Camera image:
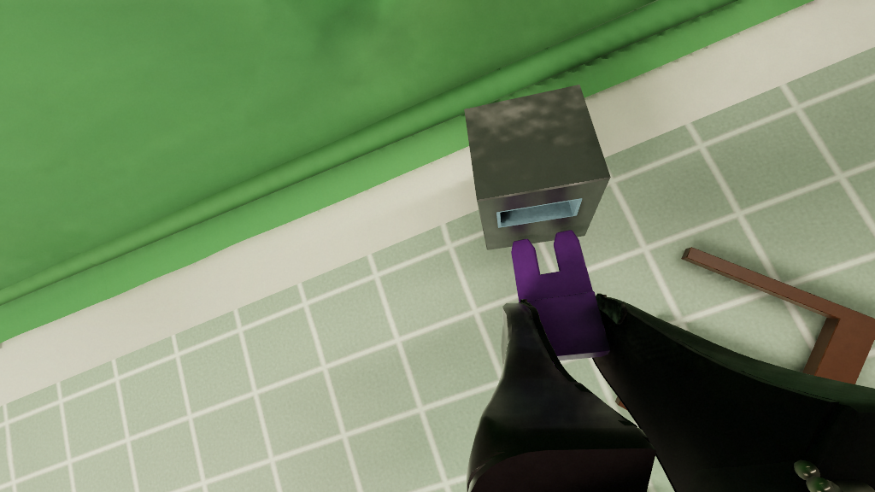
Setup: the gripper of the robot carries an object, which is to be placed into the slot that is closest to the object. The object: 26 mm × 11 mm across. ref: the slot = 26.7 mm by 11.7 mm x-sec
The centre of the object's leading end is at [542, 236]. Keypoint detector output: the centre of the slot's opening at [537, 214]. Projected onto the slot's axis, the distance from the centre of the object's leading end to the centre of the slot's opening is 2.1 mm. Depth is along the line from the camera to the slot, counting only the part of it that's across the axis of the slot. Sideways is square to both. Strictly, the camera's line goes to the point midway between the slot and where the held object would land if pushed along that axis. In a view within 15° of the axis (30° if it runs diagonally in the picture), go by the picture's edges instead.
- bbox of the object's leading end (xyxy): [511, 228, 573, 244]
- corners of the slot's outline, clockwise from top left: [499, 212], [578, 199], [573, 215], [501, 226]
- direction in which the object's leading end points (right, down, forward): [-0.04, -0.88, 0.46]
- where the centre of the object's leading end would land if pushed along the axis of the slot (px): [541, 232]
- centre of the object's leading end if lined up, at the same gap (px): [538, 219]
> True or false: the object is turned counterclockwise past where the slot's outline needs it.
True
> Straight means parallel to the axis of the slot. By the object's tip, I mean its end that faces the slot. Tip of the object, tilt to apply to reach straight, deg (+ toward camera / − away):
4°
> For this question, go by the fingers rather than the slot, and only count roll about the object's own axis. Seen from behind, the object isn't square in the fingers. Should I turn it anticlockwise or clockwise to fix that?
clockwise
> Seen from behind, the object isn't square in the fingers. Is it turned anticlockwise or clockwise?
anticlockwise
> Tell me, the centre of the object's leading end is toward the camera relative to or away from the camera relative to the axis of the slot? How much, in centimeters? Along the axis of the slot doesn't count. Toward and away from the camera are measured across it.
away, 1.7 cm
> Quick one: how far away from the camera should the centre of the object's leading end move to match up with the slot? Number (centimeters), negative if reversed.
-1.7
